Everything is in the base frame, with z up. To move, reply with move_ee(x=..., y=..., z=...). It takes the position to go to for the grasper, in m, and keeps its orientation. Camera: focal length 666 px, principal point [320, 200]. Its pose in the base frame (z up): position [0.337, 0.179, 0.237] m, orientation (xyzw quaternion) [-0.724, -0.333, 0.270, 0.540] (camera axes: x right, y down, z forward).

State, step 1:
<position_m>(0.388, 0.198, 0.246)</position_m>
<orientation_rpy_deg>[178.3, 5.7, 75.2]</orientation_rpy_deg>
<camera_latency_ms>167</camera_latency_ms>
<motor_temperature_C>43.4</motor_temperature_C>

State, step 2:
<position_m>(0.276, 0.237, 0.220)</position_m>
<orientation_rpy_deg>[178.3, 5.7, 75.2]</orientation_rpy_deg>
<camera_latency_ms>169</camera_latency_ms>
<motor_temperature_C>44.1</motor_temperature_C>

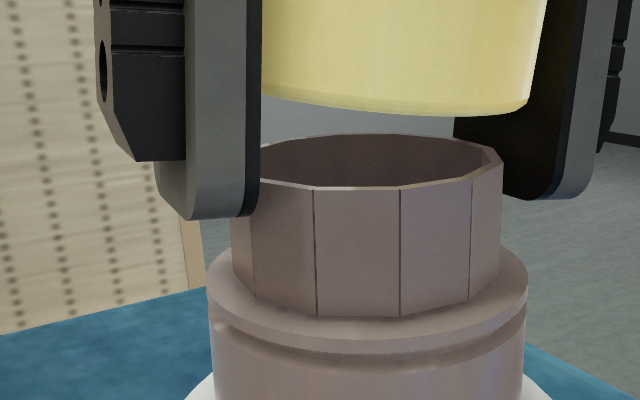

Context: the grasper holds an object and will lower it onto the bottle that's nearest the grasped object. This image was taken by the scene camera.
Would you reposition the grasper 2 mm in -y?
move_ee(x=0.276, y=0.235, z=0.220)
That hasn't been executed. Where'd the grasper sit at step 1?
(0.388, 0.198, 0.246)
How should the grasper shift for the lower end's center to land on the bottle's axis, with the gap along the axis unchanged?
move_ee(x=0.279, y=0.234, z=0.220)
